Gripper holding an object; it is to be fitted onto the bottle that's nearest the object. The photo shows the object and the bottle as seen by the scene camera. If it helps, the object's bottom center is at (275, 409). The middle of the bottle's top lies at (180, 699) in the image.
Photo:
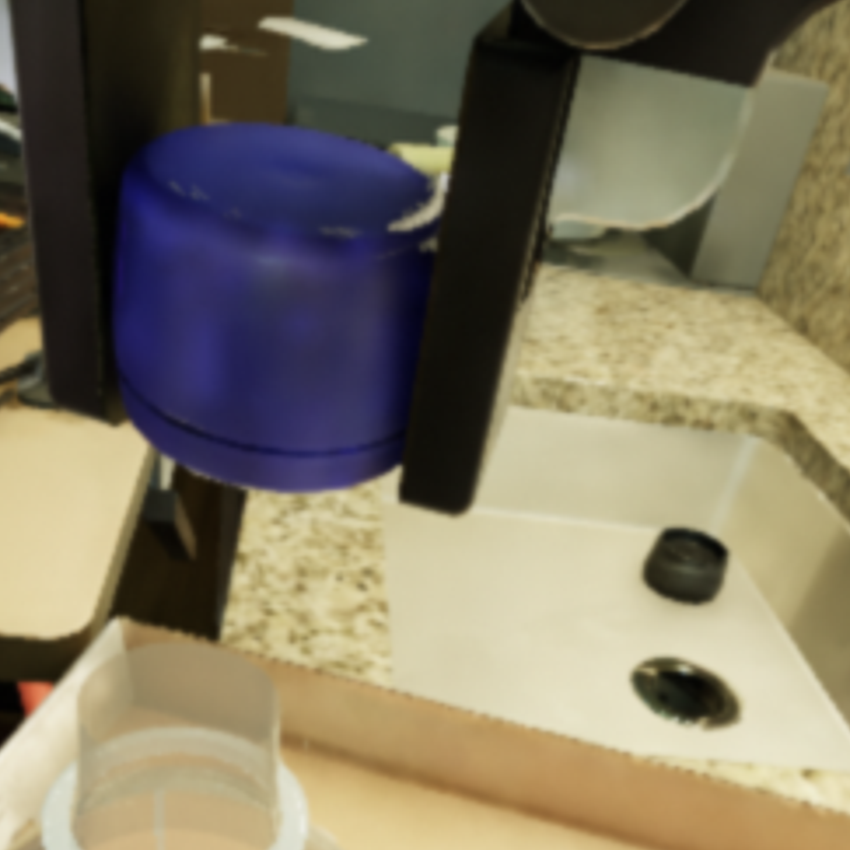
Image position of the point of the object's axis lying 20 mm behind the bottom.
(295, 197)
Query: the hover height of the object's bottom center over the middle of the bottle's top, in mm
34 mm
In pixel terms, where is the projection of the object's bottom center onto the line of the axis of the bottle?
(187, 418)
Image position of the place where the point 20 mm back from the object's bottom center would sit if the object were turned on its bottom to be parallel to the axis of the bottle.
(293, 186)
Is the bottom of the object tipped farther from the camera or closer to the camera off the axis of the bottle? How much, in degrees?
Farther, 9°
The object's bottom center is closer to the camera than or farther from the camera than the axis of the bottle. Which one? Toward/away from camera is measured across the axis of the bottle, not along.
Farther
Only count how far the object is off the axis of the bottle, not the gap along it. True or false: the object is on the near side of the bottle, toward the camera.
False
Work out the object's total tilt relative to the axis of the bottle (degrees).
9°
